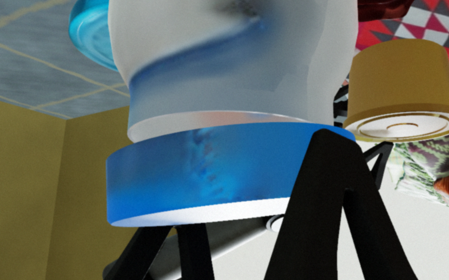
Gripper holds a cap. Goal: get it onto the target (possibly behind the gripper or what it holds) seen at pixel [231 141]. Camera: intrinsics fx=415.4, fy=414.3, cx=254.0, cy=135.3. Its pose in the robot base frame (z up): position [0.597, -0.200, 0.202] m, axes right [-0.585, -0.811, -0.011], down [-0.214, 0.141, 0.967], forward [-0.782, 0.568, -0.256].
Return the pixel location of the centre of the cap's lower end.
(233, 157)
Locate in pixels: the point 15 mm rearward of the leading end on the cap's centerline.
(237, 203)
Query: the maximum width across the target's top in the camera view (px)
206 px
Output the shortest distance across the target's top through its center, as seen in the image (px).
51 px
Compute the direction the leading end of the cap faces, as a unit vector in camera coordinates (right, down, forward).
[-0.11, -0.96, 0.24]
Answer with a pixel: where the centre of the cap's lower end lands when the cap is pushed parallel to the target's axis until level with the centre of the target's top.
(233, 133)
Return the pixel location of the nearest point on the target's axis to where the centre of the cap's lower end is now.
(231, 164)
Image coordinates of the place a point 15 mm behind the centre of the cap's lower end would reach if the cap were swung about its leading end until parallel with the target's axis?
(232, 203)
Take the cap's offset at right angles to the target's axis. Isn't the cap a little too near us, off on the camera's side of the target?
Yes
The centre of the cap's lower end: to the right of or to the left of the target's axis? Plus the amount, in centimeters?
Right, 0.06 cm
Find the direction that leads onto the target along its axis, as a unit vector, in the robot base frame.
[0.00, 0.00, -1.00]
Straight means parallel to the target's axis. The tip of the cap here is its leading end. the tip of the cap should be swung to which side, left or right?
right
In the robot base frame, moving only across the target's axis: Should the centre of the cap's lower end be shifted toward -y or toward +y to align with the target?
+y
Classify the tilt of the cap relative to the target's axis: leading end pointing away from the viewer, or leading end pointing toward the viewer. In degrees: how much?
Toward, 0.4°
